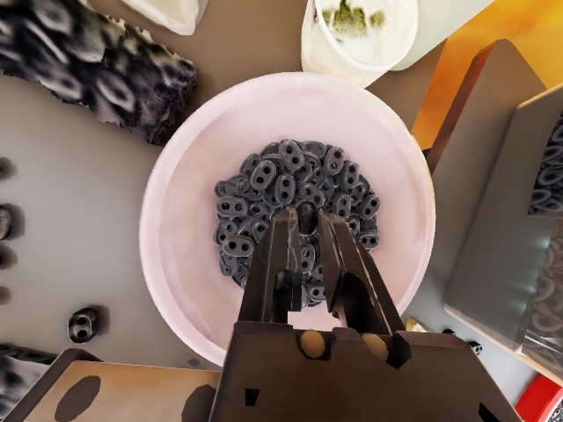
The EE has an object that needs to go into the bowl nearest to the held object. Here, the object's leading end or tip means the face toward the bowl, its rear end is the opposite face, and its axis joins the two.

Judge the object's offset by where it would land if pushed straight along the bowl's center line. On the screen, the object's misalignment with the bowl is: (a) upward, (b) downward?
(a) upward

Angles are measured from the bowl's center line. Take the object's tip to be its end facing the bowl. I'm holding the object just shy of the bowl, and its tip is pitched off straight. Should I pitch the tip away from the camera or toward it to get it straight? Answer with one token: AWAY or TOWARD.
TOWARD

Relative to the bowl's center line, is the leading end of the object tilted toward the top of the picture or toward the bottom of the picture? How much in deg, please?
Up, 6°

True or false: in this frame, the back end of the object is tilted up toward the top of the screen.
False

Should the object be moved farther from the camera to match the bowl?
Yes

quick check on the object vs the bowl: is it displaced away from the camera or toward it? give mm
toward the camera, 12.9 mm
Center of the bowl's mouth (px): [317, 229]
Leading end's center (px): [305, 217]
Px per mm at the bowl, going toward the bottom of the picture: 1.5
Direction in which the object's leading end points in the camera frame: [0.05, -0.07, 1.00]
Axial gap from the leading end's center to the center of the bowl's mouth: 4.4 mm
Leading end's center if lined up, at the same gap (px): [320, 231]
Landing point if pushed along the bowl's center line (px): [302, 216]
